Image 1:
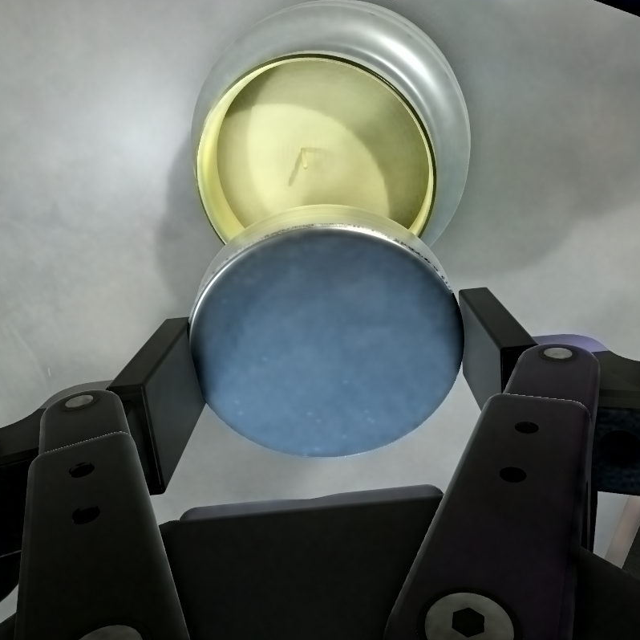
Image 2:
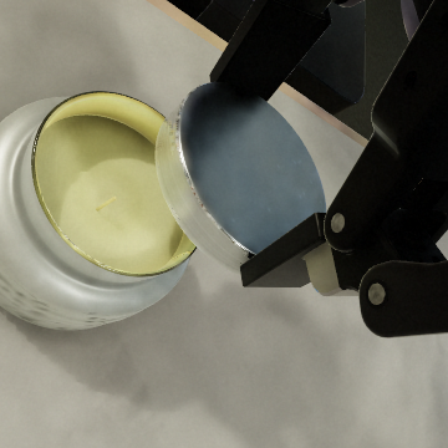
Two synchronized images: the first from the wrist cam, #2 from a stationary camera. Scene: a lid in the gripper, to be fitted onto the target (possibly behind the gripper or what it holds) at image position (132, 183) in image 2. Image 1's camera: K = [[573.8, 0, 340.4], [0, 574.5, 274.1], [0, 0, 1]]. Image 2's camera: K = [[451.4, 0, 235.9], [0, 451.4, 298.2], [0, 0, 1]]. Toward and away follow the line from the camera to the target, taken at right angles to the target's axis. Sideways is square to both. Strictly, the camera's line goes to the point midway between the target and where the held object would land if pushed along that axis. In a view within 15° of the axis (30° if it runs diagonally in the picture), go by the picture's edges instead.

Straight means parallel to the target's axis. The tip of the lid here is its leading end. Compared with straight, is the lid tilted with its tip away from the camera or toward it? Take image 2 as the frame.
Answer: It's tilted with its tip toward the camera.
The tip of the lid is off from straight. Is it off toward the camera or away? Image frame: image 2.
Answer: toward
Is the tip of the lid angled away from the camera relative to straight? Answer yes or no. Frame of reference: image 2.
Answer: no
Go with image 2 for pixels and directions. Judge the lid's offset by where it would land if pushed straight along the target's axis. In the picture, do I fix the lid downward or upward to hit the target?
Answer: Fix it upward in the picture.
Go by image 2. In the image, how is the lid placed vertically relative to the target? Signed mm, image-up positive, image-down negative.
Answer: -18.8 mm
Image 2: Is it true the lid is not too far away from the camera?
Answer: No
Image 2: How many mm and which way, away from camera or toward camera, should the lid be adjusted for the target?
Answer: 27.3 mm toward the camera.
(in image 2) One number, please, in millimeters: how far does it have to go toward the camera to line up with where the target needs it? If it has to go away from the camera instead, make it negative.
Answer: +27.3 mm
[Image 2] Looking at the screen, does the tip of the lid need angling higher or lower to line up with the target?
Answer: Higher
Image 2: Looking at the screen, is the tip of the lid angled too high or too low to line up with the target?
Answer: Too low
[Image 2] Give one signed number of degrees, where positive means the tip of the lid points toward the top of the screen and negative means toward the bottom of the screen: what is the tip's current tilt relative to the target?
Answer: -6
